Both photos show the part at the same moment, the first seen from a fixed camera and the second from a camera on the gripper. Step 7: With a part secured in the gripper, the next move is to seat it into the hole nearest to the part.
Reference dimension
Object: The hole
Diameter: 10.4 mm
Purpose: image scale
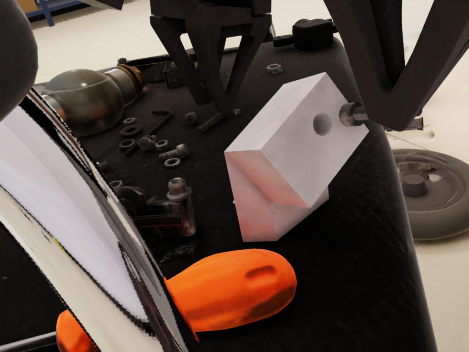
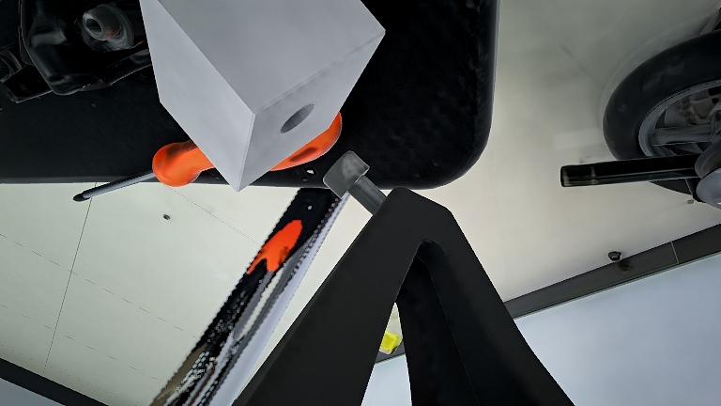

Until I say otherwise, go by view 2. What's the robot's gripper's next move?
Swing the part's back end 7° left, pivoting on its leading end. Shift the part 0.3 cm away from the camera. Then slide it straight in.
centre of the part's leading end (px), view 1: (346, 115)
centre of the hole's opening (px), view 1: (322, 124)
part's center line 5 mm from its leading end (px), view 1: (355, 114)
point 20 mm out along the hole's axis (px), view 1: (354, 120)
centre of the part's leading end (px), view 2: (336, 165)
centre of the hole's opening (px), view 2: (297, 118)
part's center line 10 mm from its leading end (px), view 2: (368, 194)
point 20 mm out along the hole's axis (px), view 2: (352, 184)
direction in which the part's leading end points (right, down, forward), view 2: [-0.73, -0.68, 0.01]
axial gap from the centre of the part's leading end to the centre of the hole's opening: 1.4 cm
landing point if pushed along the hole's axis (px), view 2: (295, 116)
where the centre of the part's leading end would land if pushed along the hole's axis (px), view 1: (324, 118)

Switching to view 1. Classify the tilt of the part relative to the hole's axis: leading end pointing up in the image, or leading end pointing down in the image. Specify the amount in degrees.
3° up

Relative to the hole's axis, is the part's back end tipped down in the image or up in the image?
down
